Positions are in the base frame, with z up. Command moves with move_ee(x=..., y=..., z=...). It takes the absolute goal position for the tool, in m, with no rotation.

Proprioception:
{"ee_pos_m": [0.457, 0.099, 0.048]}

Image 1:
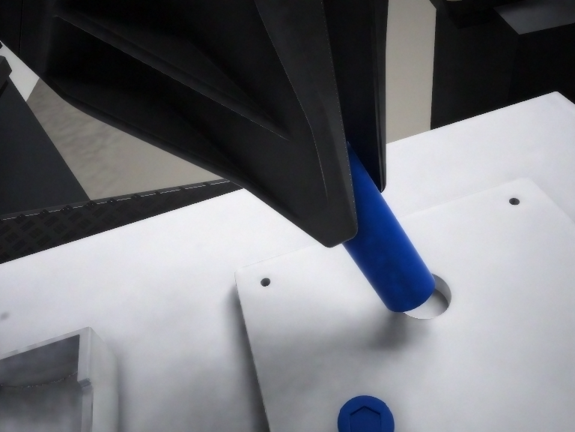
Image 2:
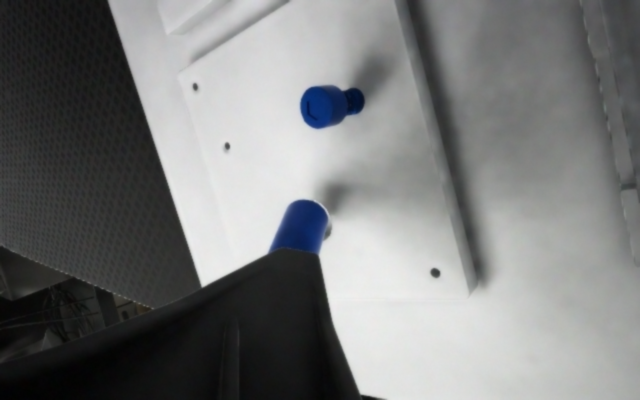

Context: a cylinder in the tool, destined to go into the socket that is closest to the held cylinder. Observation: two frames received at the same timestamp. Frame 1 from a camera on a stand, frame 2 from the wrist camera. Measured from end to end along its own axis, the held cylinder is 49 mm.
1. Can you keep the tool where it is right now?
move_ee(x=0.457, y=0.099, z=0.048)
